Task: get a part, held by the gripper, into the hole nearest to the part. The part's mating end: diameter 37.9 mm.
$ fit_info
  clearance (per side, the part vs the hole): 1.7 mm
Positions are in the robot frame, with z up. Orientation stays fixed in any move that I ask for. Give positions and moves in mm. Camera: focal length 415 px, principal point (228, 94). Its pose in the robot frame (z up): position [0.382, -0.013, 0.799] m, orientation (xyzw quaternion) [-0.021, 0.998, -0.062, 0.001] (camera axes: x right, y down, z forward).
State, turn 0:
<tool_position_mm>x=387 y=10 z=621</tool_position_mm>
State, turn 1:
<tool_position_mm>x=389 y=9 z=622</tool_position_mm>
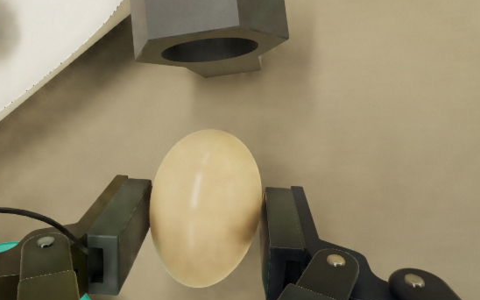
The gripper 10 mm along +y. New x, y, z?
x=389 y=19 z=622
